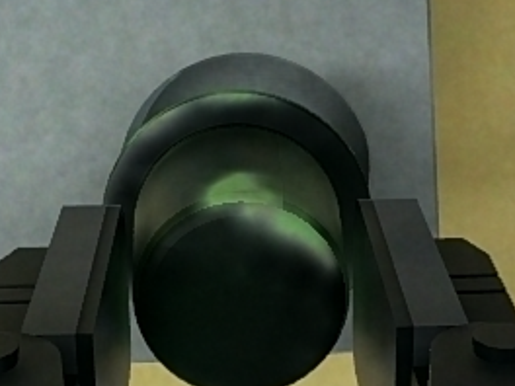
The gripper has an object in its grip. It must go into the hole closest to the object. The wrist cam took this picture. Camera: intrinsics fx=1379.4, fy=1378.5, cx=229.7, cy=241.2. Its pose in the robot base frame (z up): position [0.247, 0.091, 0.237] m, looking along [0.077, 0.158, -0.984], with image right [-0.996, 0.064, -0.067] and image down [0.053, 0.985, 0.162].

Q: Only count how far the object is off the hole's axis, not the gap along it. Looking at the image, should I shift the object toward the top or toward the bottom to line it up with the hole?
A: Shift it toward the top of the image.
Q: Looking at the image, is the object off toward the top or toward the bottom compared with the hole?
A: It's off toward the bottom of the image.
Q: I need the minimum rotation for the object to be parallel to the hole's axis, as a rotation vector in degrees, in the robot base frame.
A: [10, 4, 0]
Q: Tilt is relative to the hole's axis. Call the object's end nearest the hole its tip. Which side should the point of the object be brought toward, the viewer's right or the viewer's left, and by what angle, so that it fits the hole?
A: The viewer's right, 5°
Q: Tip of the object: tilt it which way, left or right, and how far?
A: 5° to the right
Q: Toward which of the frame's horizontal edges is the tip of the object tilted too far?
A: Toward the top edge
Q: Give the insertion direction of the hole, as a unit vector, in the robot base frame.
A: [0.00, 0.00, -1.00]
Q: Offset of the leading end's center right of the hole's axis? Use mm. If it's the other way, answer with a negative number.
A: 0.2
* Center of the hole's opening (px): (245, 181)
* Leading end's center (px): (236, 220)
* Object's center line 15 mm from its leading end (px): (239, 260)
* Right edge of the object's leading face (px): (371, 218)
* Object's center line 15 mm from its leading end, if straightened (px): (228, 239)
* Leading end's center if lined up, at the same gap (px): (235, 202)
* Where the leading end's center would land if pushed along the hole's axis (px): (246, 198)
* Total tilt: 11 deg
